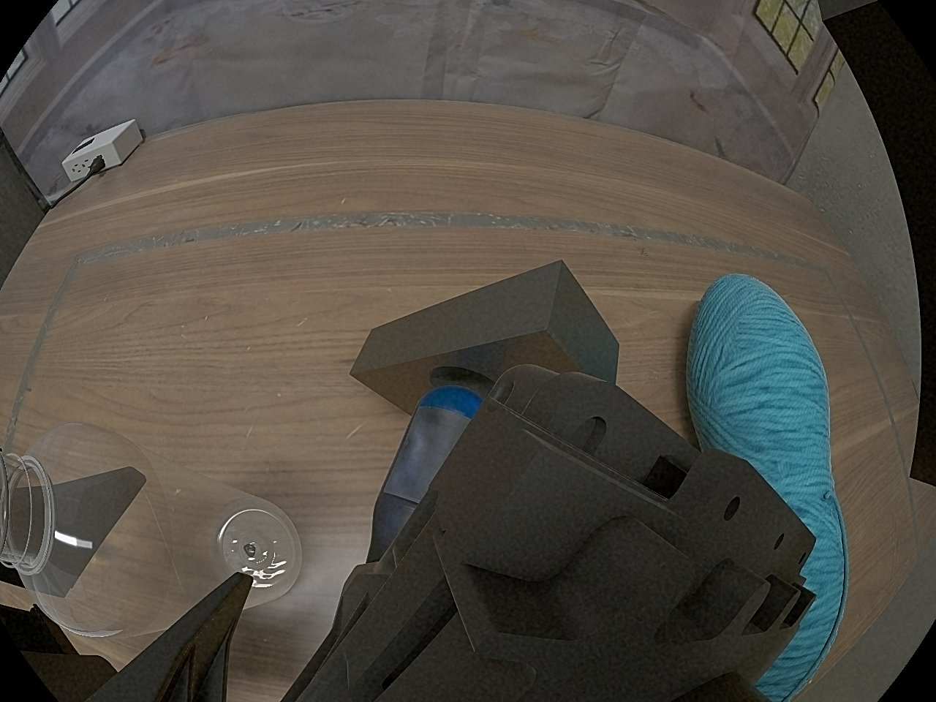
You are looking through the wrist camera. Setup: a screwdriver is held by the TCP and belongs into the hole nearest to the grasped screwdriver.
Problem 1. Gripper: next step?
It's lined up and straight, so push it straight in.

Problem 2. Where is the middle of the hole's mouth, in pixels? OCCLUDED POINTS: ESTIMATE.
[466, 388]

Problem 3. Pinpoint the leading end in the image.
[464, 392]

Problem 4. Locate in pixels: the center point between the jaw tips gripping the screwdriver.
[382, 584]

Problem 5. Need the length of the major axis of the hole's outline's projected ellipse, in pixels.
80

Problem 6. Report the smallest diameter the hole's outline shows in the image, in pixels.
34

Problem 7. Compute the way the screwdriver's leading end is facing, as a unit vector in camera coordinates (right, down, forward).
[0.31, -0.81, 0.50]

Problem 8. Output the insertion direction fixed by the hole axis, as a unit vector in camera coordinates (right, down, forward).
[0.29, -0.82, 0.50]

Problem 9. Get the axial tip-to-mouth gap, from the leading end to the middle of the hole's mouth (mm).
2

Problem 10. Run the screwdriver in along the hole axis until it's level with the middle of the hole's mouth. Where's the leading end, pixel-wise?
[466, 388]
